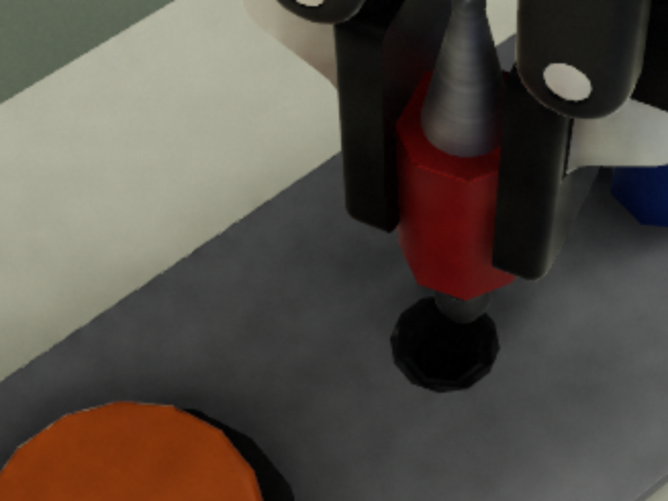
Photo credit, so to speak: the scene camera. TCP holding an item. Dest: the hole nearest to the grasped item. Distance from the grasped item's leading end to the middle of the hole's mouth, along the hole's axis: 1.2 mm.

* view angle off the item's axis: 28°
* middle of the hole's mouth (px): [444, 343]
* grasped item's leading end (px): [462, 308]
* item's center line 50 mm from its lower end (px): [467, 97]
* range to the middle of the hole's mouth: 21.8 cm

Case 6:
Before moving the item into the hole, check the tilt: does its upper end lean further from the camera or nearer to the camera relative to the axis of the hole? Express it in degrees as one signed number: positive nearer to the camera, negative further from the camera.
-1
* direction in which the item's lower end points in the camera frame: [0.01, 0.43, 0.90]

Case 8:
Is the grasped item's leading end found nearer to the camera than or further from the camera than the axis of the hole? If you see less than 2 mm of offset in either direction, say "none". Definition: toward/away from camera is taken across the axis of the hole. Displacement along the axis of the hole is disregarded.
further

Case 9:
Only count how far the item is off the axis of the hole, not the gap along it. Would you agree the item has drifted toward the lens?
No
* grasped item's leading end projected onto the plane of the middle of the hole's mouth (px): [462, 312]
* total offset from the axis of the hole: 5.4 mm
